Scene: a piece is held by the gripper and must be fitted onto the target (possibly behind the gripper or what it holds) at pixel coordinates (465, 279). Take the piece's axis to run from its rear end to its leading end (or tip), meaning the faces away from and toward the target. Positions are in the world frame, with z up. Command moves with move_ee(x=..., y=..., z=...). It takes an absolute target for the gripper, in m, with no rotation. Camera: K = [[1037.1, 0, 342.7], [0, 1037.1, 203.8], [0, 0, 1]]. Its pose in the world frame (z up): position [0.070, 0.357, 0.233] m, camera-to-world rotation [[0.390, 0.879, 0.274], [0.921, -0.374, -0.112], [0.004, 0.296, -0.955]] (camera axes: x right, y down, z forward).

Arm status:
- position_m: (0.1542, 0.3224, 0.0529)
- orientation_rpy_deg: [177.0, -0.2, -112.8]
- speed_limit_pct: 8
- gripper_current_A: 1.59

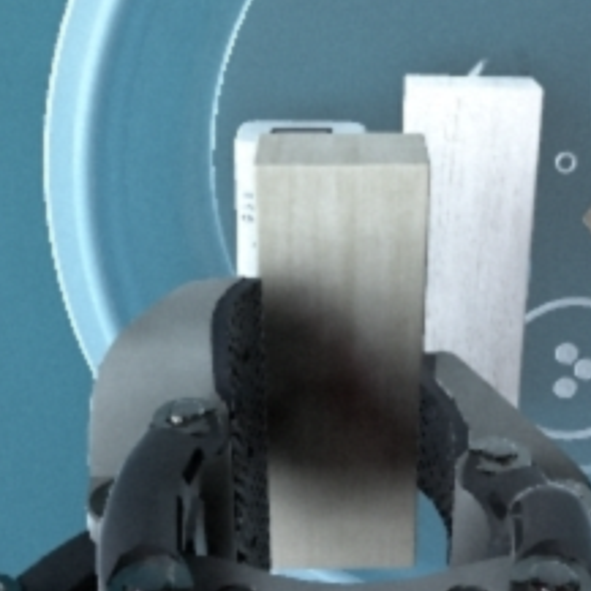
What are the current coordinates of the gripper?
(0.1542, 0.3224, 0.0529)

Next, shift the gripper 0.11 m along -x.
move_ee(x=0.0442, y=0.3224, z=0.0529)

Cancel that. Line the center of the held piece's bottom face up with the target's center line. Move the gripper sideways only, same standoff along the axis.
move_ee(x=0.1664, y=0.3486, z=0.0529)
